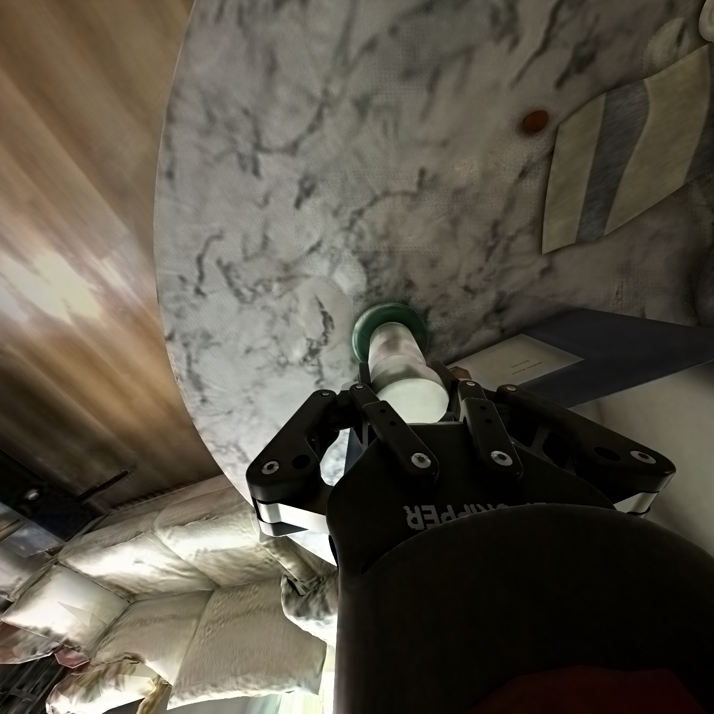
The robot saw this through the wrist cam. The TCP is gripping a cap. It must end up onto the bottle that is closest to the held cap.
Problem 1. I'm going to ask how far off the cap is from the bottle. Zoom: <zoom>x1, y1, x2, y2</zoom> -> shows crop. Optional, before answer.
<zoom>360, 320, 480, 440</zoom>
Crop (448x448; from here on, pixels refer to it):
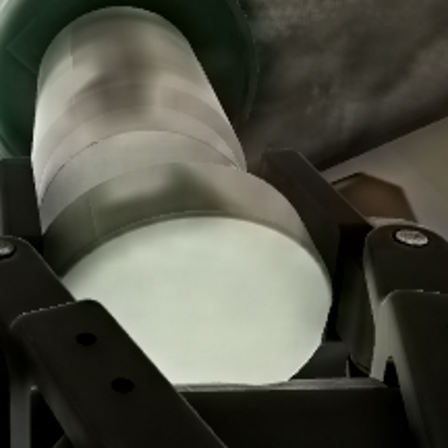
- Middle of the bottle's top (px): [145, 229]
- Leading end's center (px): [167, 274]
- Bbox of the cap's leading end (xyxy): [30, 161, 307, 367]
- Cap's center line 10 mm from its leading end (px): [179, 314]
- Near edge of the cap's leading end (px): [147, 165]
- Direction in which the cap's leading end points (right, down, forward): [-0.02, -0.55, 0.84]
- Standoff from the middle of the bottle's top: 17.6 mm
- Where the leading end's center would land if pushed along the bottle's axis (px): [156, 226]
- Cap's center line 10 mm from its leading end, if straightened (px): [174, 306]

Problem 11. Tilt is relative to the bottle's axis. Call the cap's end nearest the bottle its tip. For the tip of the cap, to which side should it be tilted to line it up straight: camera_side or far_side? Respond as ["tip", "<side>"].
["tip", "far_side"]

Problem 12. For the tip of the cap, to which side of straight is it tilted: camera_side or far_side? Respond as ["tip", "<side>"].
["tip", "camera_side"]

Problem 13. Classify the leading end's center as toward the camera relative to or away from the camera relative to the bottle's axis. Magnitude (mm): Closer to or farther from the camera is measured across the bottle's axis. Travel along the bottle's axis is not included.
Toward, 0.4 mm
